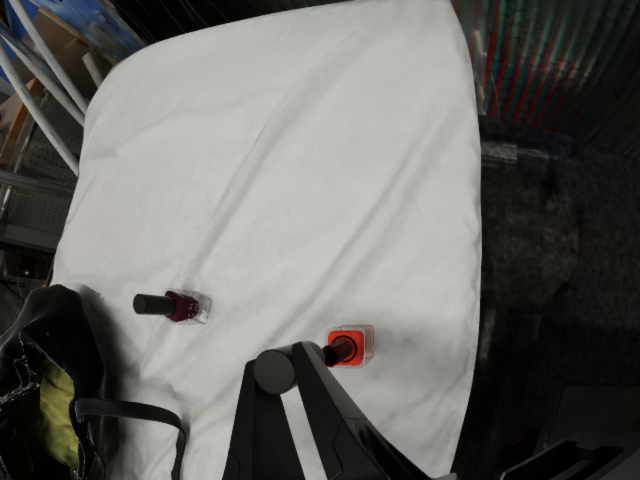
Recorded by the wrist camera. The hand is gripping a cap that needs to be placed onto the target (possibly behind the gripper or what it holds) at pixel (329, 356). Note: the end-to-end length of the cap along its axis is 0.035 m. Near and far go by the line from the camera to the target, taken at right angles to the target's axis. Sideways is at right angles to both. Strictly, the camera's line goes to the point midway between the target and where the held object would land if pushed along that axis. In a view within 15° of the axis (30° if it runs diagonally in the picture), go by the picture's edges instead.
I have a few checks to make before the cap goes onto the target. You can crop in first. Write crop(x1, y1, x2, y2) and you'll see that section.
crop(250, 300, 360, 410)
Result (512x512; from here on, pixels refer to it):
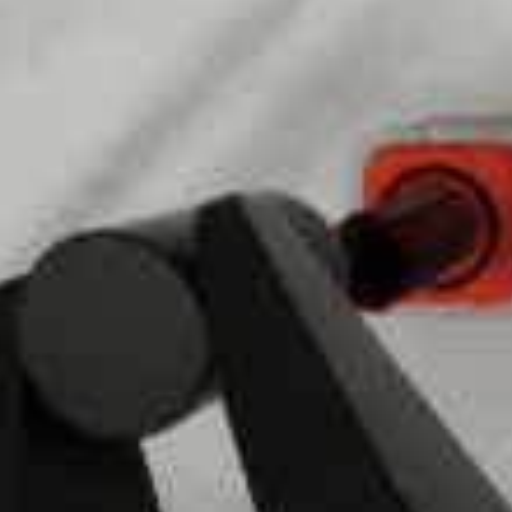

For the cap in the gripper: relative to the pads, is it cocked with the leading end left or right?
Right
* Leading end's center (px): [267, 272]
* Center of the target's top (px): [367, 262]
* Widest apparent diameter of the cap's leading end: 170 px
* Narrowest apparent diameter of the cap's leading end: 157 px
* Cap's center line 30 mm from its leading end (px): [133, 327]
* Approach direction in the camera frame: [0.32, 0.20, 0.93]
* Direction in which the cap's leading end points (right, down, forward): [0.31, 0.21, 0.93]
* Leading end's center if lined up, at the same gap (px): [268, 311]
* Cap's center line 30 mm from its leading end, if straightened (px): [131, 327]
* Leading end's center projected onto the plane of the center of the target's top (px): [367, 230]
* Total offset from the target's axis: 4 mm
